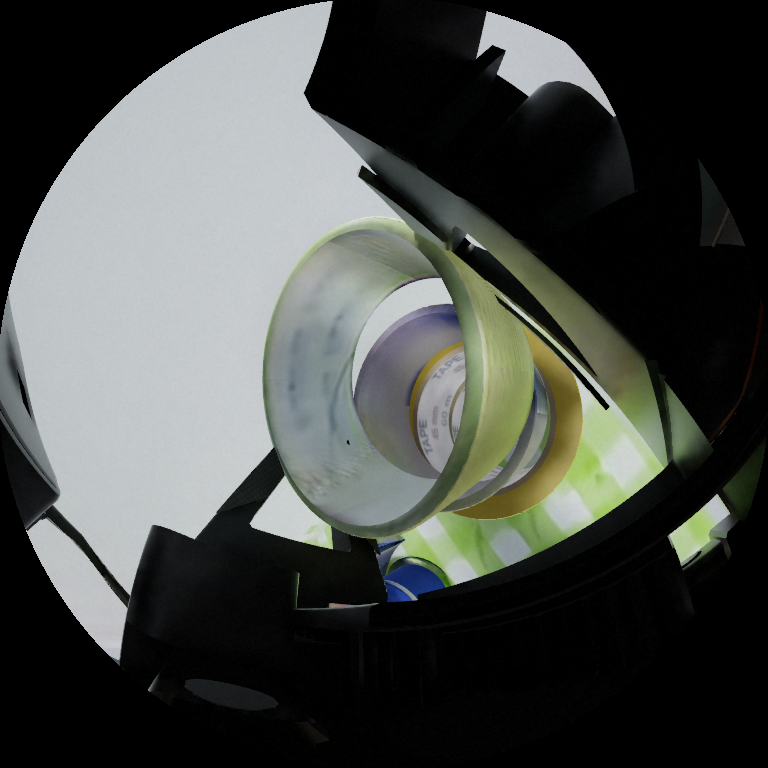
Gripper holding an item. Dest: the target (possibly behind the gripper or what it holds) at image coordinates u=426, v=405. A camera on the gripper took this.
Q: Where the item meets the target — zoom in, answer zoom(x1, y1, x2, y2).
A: zoom(210, 200, 670, 660)
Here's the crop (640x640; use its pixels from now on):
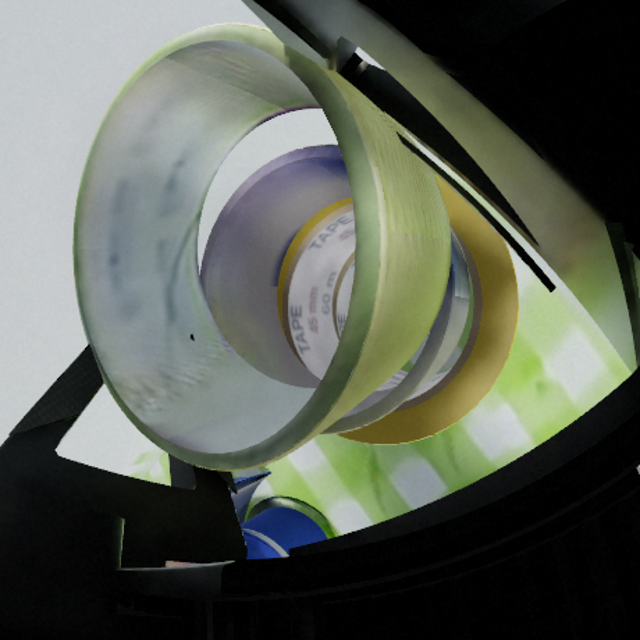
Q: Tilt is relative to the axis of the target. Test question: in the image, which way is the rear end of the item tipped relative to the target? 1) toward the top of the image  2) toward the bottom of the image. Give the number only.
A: 2
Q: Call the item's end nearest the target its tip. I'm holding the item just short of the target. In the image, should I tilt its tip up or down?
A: Down
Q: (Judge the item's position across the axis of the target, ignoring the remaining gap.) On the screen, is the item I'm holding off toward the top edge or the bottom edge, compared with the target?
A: top
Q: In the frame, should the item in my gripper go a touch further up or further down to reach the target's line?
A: down
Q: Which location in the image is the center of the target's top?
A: (301, 286)
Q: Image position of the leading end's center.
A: (292, 248)
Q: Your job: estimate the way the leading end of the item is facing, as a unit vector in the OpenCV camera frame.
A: [0.67, -0.01, 0.74]
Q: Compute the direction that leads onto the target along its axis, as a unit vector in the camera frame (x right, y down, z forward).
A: [0.64, 0.13, 0.75]
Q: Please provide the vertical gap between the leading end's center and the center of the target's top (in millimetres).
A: 7 mm
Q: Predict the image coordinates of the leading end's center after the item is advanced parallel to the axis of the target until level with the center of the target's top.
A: (306, 251)
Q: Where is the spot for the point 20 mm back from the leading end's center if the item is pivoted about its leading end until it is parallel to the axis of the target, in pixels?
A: (244, 235)
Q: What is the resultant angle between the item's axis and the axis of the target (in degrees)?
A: 8°
